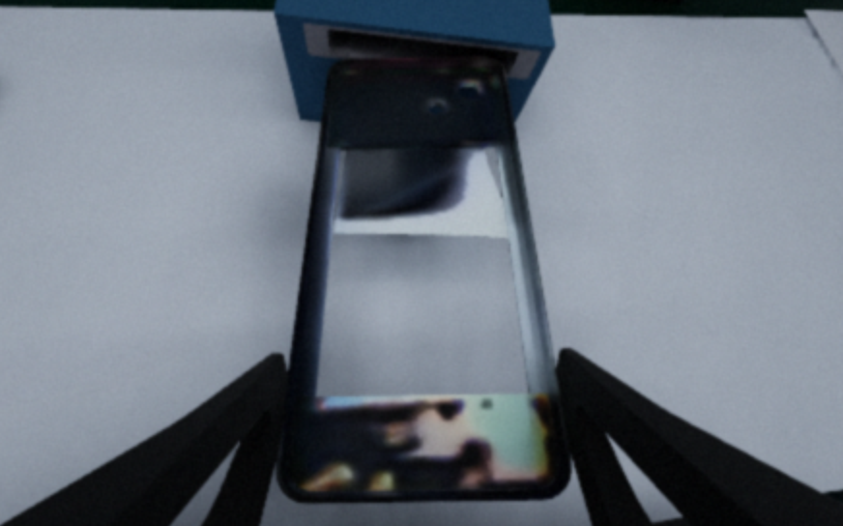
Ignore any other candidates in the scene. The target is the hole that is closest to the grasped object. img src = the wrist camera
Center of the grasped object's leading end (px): [416, 64]
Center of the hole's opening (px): [423, 53]
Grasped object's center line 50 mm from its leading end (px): [418, 150]
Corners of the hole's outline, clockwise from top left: [326, 28], [519, 51], [509, 74], [329, 54]
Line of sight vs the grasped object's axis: 37°
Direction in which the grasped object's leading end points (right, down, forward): [-0.01, -0.90, 0.44]
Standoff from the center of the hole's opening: 2 mm
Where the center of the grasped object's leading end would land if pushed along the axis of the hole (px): [416, 60]
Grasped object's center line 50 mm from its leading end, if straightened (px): [414, 157]
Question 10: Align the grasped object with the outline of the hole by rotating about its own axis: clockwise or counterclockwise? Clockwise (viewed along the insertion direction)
Clockwise
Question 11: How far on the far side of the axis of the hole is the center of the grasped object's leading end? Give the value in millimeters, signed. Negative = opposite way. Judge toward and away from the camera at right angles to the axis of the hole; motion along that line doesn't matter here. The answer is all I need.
4
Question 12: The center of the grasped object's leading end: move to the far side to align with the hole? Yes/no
No
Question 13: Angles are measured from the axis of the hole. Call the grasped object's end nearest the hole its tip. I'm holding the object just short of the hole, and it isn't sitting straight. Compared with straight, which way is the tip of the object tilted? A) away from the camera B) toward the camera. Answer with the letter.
A
